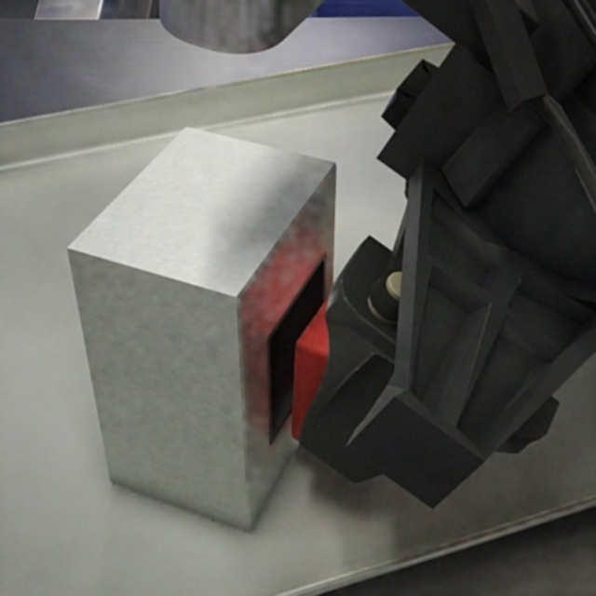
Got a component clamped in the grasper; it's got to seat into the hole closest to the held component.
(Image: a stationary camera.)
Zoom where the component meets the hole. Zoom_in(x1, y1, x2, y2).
zoom_in(120, 190, 450, 520)
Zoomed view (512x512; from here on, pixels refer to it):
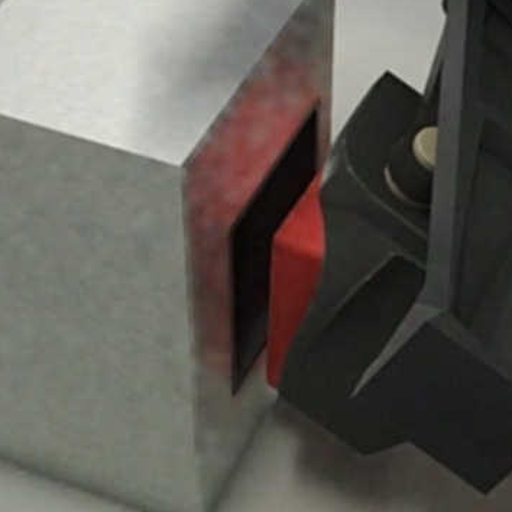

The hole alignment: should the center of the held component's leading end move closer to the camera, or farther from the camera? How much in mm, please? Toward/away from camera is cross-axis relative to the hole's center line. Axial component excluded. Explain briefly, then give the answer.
Leading end at (306, 255), hole at (276, 246)
Gap along the axis ≈ 2.8 mm
Pushed straight in, it lands at (292, 250)
Its miss has a component of 16.5 px farther from the camera
Scale that way ≈ 1.54 px/mm
Offset = 16.5 / 1.54 = 10.7 mm
Final answer: 10.7 mm closer

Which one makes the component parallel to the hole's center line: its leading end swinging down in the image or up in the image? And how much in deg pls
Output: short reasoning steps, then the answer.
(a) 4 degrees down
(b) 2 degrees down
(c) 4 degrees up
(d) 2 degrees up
Leading end at (306, 255)
10 mm back along its center line: (355, 271)
If it were straight, that would be at (356, 270)
The difference has a component of 1.7 px down in the image
At about 5.41 px/mm, that's 1.7 / 5.41 = 0.3 mm
Its tail end leans asin(0.3 / 10) = 2° that way, so its leading end points up in the image
Final answer: b
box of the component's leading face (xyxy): [262, 123, 349, 387]
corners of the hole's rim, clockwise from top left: (316, 105), (313, 258), (235, 388), (232, 232)
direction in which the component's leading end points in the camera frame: [-0.91, -0.29, 0.30]
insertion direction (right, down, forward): [-0.92, -0.26, 0.30]
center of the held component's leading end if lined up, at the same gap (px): (290, 251)
